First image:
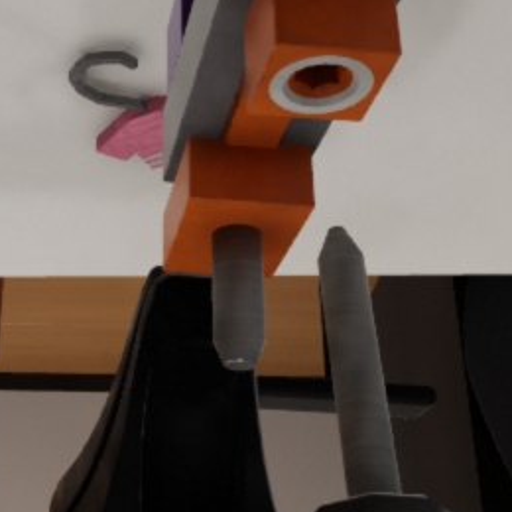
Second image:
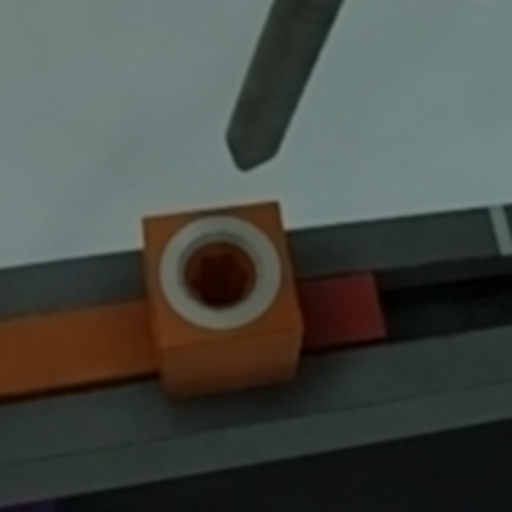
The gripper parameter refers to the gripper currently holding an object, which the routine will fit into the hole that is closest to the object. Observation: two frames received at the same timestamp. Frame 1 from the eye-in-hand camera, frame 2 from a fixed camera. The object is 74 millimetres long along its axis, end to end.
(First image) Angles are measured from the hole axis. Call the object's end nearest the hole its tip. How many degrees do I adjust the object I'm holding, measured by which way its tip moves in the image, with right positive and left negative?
3°

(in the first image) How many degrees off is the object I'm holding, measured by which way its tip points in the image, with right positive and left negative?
-3°

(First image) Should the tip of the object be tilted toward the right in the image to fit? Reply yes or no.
yes

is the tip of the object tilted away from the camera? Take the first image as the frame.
yes

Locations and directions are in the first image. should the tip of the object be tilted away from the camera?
no

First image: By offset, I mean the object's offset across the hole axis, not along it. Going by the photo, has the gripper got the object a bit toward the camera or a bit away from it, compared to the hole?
A bit toward the camera, 1.8 mm.

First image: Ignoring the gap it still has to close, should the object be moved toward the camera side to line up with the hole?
No

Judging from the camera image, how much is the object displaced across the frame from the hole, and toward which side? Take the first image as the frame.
0.7 mm toward the right

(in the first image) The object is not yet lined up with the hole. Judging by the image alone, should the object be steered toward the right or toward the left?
Toward the left

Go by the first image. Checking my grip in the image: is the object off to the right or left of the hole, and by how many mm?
Right, 0.7 mm
